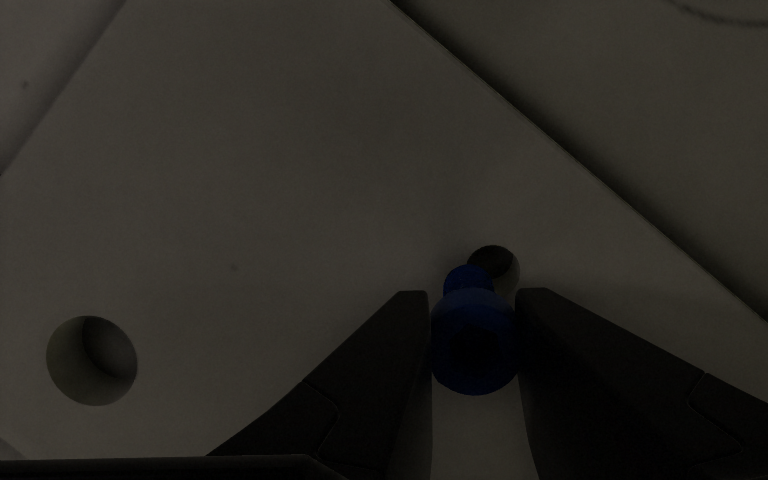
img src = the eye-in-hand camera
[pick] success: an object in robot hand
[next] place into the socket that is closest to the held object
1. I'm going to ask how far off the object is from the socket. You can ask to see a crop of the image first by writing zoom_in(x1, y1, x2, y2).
zoom_in(380, 160, 580, 360)
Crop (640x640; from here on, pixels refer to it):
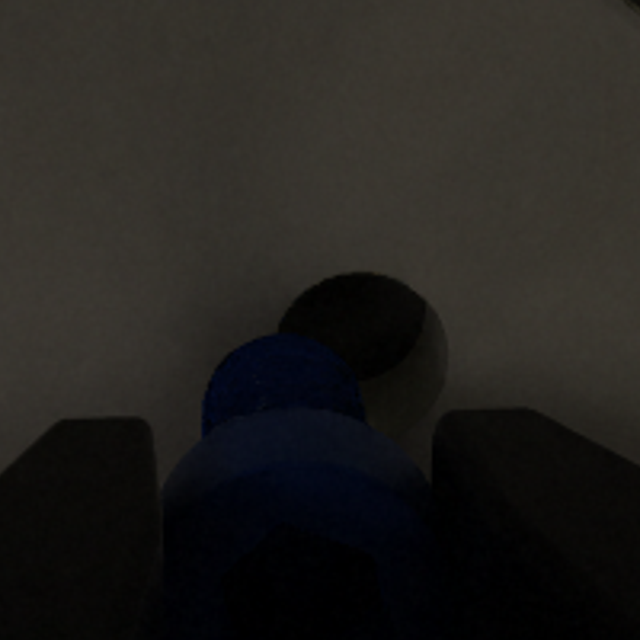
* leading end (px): (282, 406)
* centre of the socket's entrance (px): (360, 358)
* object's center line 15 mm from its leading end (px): (291, 503)
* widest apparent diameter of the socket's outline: 173 px
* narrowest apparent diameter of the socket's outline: 166 px
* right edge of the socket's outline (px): (447, 359)
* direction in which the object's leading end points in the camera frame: [0.08, -0.24, 0.97]
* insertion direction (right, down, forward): [0.09, -0.17, 0.98]

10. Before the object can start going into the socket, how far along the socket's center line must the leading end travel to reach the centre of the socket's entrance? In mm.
Hard to tell when looking along the axis: roughly 0 to 4 mm. A look from the side would help.
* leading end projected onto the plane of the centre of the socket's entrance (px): (281, 397)

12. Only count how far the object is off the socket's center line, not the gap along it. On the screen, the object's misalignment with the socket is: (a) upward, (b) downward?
(b) downward

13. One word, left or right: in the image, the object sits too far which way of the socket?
left

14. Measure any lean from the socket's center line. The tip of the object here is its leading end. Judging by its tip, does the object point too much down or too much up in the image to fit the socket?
up

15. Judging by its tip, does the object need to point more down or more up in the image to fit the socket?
down
